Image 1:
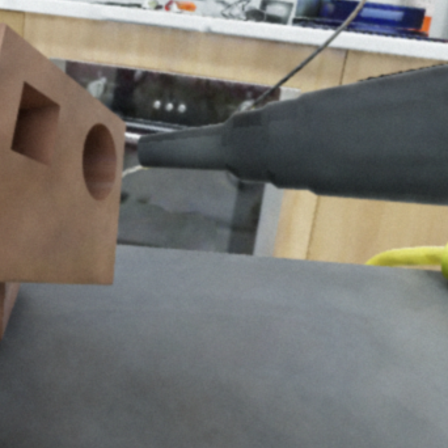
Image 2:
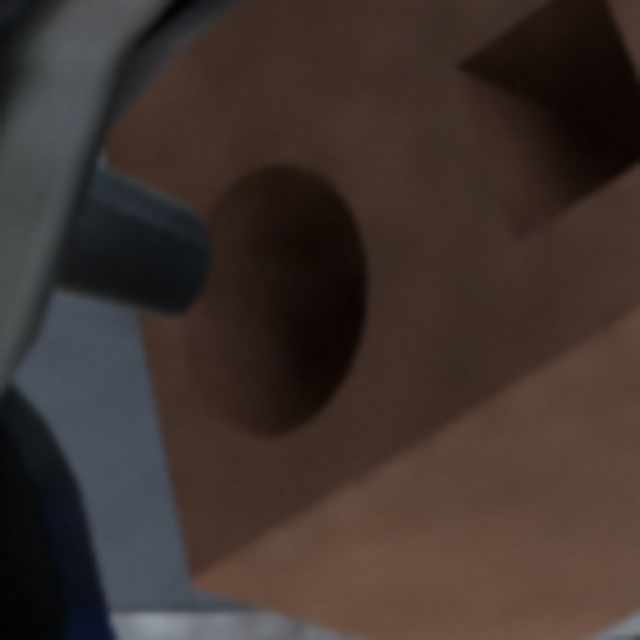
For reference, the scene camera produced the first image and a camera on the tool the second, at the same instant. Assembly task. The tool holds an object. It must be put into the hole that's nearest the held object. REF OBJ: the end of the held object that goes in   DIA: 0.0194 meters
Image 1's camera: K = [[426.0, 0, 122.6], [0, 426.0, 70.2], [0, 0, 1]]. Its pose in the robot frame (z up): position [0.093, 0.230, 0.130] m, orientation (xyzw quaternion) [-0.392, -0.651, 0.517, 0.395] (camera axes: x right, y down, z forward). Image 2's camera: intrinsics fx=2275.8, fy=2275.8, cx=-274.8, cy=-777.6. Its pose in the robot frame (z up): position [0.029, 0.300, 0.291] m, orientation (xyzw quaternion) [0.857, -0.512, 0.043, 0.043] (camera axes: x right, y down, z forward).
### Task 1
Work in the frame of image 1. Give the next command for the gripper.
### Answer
Shift the object 0.3 cm down in the image. Then slide it straight in.
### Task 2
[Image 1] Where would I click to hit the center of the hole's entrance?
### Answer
(100, 161)
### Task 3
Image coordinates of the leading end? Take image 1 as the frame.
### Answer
(142, 151)
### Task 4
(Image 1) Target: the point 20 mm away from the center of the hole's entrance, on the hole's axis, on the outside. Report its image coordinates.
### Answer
(157, 160)
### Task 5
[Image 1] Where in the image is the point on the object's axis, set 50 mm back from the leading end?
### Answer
(313, 142)
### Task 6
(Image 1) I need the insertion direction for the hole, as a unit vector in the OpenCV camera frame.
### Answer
[-0.91, 0.10, 0.39]
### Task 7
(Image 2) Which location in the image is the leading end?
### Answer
(173, 260)
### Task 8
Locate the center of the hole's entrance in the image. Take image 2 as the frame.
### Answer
(270, 296)
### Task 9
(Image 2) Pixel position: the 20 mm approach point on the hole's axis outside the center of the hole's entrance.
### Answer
(118, 239)
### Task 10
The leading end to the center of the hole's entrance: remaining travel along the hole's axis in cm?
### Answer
1.6 cm
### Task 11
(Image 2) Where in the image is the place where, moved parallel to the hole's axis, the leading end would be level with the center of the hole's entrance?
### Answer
(294, 306)
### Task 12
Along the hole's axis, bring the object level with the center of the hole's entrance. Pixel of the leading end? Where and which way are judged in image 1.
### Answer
(98, 152)
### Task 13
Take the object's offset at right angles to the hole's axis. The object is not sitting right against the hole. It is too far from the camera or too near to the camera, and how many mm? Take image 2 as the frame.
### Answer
Too near to the camera, by 3 mm.
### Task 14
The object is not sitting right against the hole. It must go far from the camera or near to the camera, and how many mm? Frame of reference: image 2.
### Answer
Far from the camera, by 3 mm.
